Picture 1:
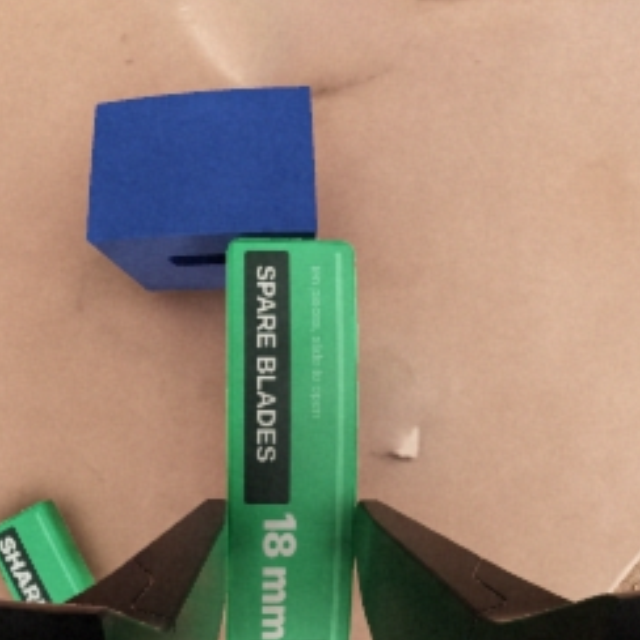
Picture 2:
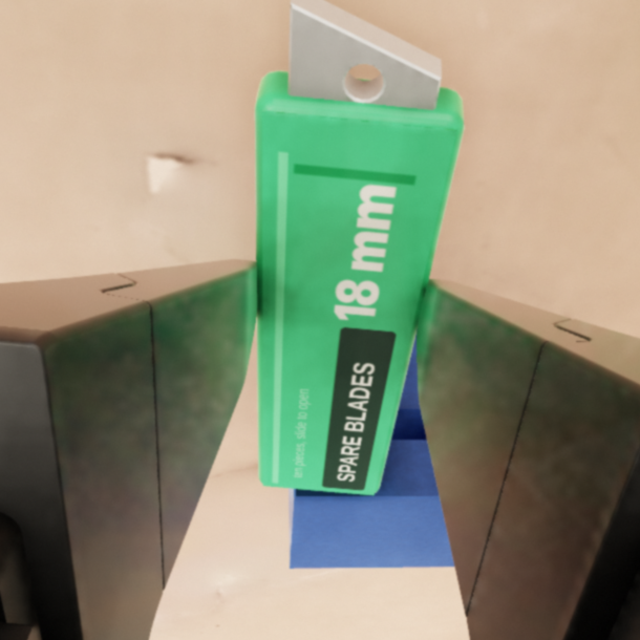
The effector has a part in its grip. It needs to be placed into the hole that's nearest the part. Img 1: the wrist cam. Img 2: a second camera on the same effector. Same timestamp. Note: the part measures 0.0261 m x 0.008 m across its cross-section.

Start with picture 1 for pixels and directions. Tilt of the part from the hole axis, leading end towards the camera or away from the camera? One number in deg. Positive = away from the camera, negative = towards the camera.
0

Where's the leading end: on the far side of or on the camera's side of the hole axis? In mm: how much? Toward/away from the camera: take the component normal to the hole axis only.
Camera's side, 16.4 mm

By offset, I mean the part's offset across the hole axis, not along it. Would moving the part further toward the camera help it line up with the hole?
No

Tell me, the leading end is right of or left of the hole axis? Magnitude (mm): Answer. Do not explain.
Right, 14.2 mm

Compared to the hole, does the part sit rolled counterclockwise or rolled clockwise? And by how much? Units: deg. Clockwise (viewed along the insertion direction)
Clockwise, 6°
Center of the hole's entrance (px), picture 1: [226, 259]
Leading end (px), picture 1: [290, 242]
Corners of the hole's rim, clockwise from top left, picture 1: [166, 256], [282, 252], [284, 262], [174, 266]
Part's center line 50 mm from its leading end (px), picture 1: [291, 483]
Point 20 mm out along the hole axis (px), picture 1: [226, 341]
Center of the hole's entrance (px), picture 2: [383, 424]
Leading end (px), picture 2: [319, 478]
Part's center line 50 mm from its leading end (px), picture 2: [336, 323]
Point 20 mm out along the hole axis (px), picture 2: [394, 369]
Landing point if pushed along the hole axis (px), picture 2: [319, 481]
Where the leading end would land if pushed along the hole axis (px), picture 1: [290, 237]

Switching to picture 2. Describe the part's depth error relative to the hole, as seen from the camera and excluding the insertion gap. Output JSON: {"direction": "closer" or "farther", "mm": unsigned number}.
{"direction": "closer", "mm": 17.9}

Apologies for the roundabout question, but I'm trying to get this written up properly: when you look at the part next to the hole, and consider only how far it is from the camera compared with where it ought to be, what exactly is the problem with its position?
It's too close to the camera
